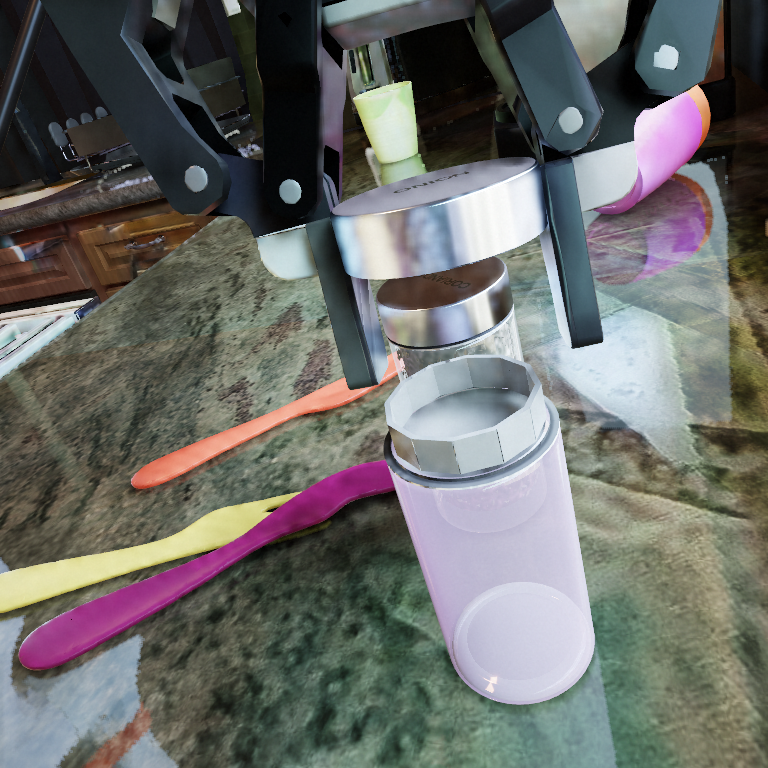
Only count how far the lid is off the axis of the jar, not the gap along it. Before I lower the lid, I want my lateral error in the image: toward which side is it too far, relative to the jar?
The right.

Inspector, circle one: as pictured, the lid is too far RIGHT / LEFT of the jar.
Right

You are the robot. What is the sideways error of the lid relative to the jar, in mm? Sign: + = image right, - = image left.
+4.3 mm

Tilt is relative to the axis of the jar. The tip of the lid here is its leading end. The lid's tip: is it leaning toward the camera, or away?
toward

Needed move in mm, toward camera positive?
0.9 mm

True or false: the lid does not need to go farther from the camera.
True

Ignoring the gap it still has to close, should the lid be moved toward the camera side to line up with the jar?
Yes
